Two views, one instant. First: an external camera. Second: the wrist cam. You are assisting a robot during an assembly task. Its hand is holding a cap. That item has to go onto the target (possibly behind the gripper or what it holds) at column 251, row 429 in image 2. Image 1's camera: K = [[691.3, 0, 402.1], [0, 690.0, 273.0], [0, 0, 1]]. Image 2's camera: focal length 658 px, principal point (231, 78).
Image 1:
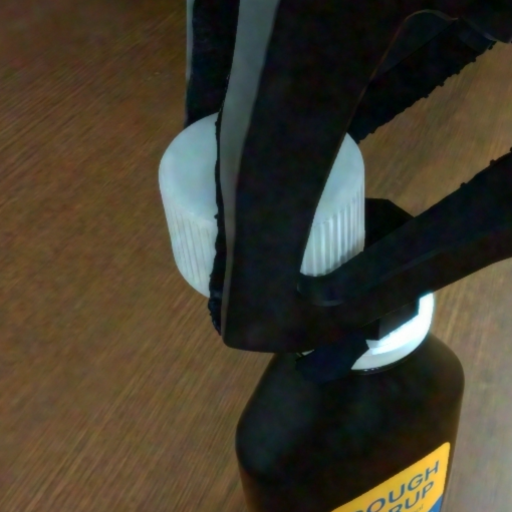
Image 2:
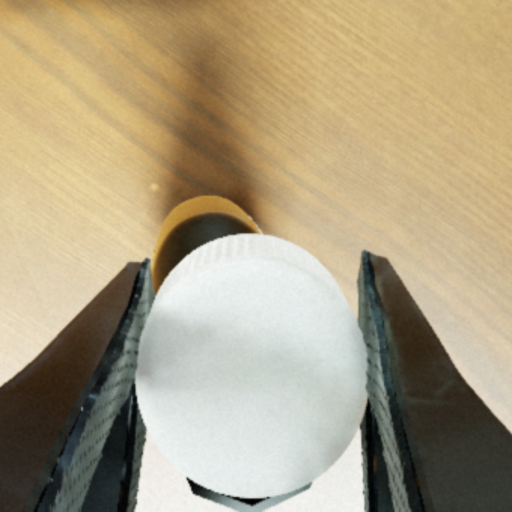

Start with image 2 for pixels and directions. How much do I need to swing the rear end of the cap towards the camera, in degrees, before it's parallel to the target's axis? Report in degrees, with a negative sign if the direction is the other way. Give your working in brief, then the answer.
If it were straight, the cap would be seen about 18° from end-on
It's seen about 16° from end-on
Its rear end leans 18 - 16 = 2° closer to the camera, so its leading end points farther from the camera
So: -2
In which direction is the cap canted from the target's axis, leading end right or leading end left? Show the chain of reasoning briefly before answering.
Leading end at (250, 337)
10 mm back along its center line: (251, 360)
If it were straight, that would be at (258, 361)
The difference has a component of 6.2 px left
At about 7.49 px/mm, that's 6.2 / 7.49 = 0.8 mm
Its rear end leans asin(0.8 / 10) = 5° that way, so its leading end points right
So: right
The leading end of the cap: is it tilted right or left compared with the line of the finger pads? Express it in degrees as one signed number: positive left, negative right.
2
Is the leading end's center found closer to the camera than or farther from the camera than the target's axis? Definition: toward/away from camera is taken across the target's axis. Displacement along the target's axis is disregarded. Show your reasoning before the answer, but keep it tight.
Image 2: leading end at (250, 337), target at (251, 429)
Image 1: leading end at (270, 238), target at (356, 237)
Let g be the gap along the axis, d the offset away from image 2's camera, and s the offset to the right in image 2
s ≈ 3.4 mm
In image 2 it looks -11.8 mm out along the axis: 0.42 g + 0.91 d - 0.03 s = -11.8
In image 1 it looks -0.4 mm out along the axis: 0.77 g + 0.35 d + 0.53 s = -0.4
Solving: g = 3.8 mm, d = -14.6 mm
So: closer
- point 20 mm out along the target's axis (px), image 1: (357, 137)
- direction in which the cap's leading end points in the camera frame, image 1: [-0.07, 0.67, 0.74]
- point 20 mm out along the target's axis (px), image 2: (269, 504)
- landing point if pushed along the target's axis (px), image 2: (247, 330)
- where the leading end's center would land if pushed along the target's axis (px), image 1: (272, 255)
